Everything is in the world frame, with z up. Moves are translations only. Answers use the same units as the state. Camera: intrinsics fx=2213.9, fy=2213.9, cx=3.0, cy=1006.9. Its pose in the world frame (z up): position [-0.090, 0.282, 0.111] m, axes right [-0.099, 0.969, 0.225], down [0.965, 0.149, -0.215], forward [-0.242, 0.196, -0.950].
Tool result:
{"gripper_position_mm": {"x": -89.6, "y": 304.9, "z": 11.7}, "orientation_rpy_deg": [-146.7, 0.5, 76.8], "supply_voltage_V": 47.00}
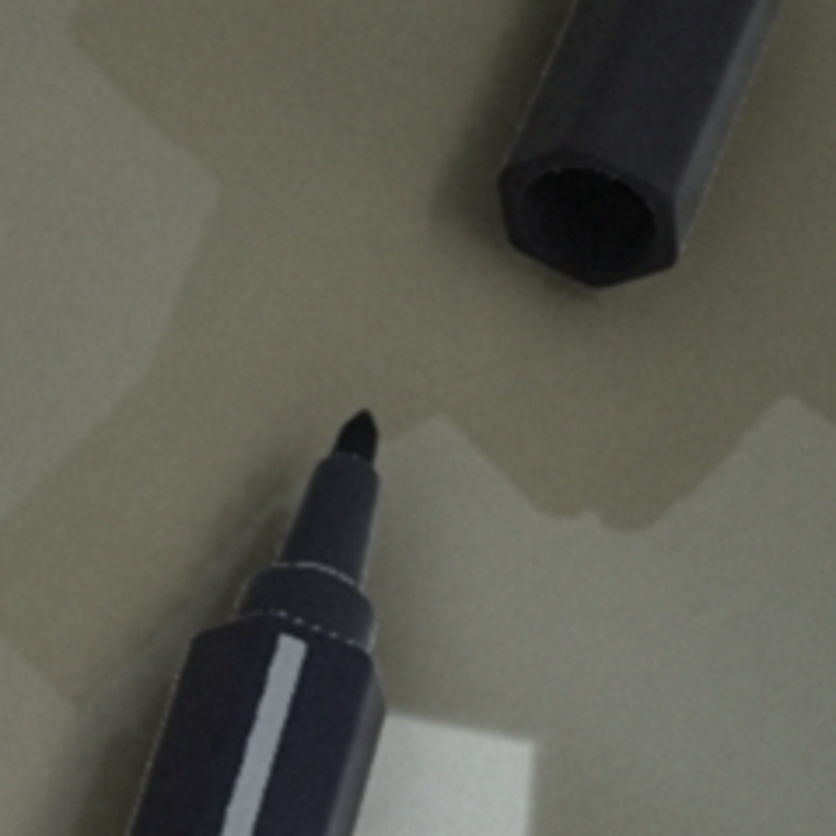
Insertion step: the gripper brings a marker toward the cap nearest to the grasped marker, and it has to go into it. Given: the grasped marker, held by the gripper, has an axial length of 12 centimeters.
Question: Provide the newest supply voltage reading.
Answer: 47.00 V
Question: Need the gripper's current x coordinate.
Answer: -89.6
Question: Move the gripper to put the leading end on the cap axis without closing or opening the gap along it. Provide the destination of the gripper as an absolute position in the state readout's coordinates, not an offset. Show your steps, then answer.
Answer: Now at {"x": -89.6, "y": 304.9, "z": 11.7}
Move by {"x": 2.3, "y": 7.0, "z": -0.3}
x: -89.6 + 2.3 = -87.3
y: 304.9 + 7.0 = 311.9
z: 11.7 - 0.3 = 11.4
So: {"x": -87.3, "y": 311.9, "z": 11.4}
